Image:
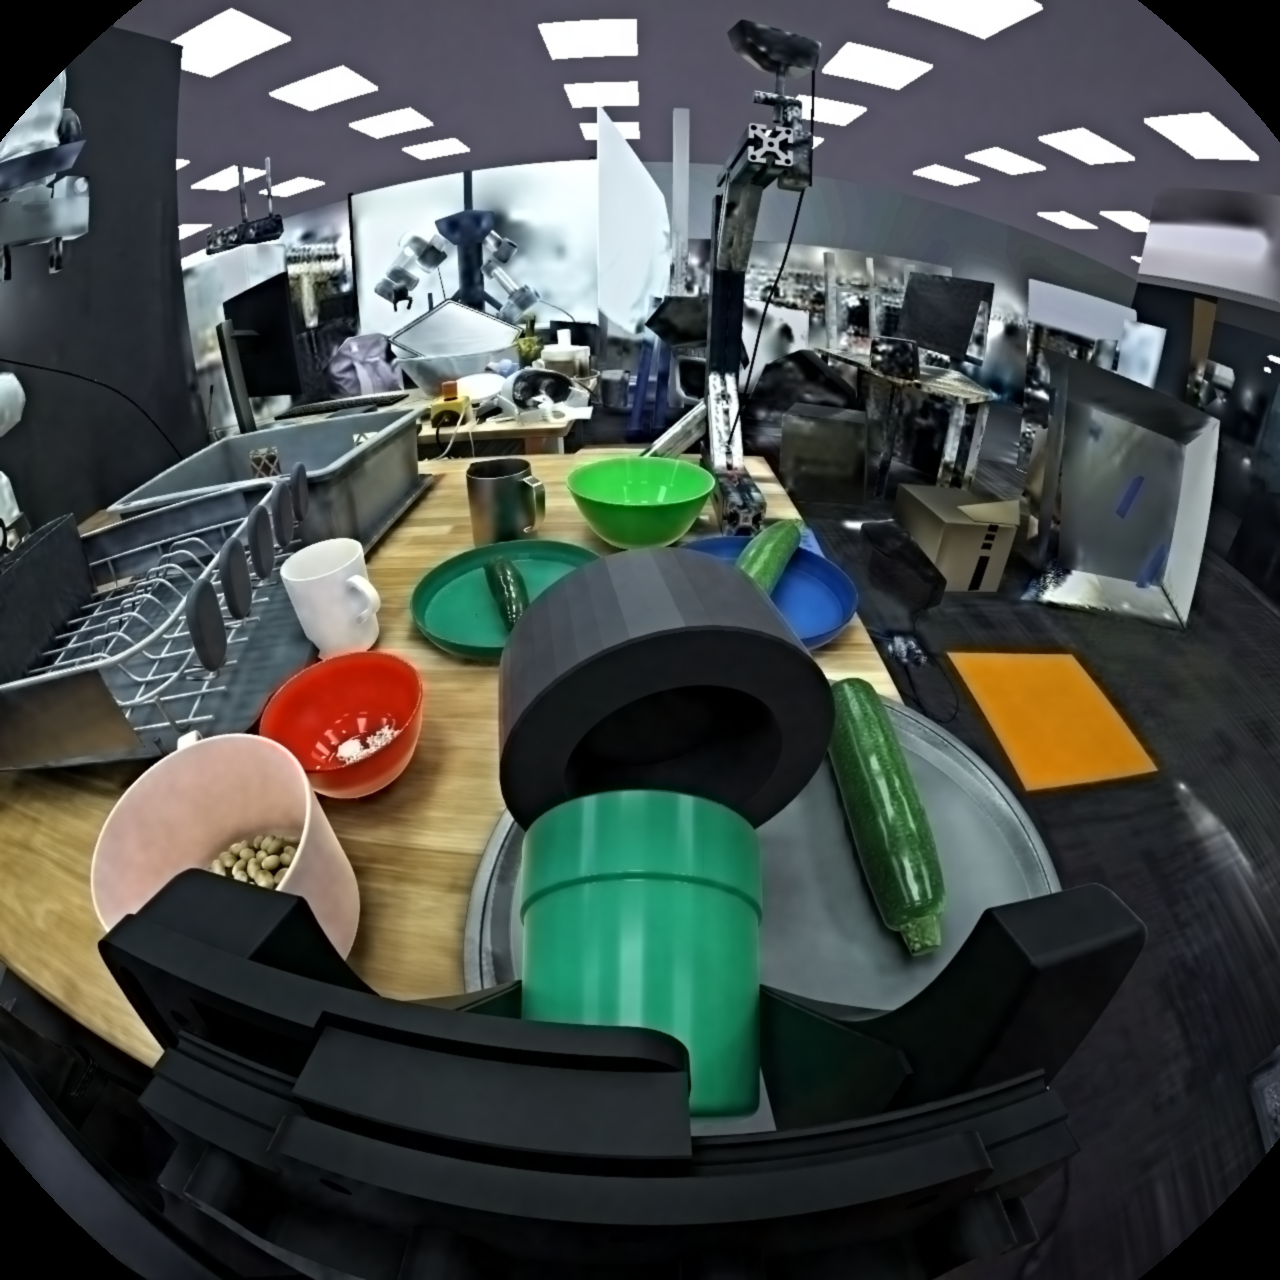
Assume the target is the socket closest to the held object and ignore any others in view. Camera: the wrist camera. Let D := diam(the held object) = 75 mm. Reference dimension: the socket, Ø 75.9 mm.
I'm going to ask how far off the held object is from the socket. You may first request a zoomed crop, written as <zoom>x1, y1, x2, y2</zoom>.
<zoom>330, 510, 880, 1060</zoom>
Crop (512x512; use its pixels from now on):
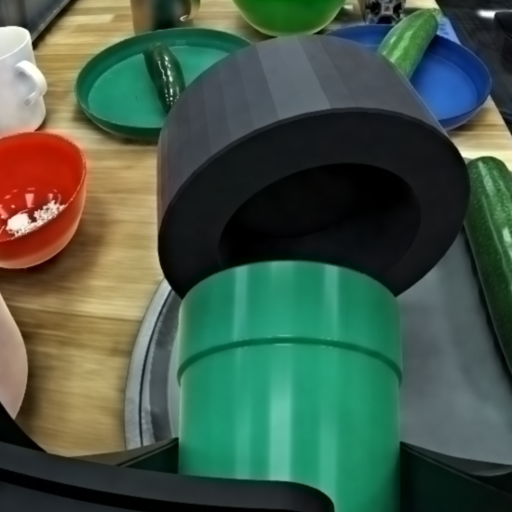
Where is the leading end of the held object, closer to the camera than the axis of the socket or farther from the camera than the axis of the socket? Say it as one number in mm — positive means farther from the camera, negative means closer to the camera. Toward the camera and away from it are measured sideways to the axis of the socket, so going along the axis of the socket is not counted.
7.2
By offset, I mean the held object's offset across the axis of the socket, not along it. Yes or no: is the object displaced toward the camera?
No
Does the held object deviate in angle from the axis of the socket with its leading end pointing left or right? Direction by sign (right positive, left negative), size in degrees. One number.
12
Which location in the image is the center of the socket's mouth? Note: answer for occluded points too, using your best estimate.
[322, 244]
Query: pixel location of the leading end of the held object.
[289, 324]
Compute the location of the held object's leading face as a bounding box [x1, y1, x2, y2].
[180, 258, 399, 370]
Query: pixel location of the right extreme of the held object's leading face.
[400, 311]
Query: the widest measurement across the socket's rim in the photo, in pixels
209 px
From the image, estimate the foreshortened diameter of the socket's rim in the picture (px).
132 px
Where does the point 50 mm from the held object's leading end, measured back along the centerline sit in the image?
[288, 464]
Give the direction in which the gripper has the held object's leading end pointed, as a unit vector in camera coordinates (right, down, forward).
[0.01, -0.61, 0.80]
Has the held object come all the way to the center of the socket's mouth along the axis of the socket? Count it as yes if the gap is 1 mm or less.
No
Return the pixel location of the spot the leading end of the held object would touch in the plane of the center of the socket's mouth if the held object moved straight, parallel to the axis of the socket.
[276, 269]
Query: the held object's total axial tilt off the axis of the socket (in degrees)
12 deg
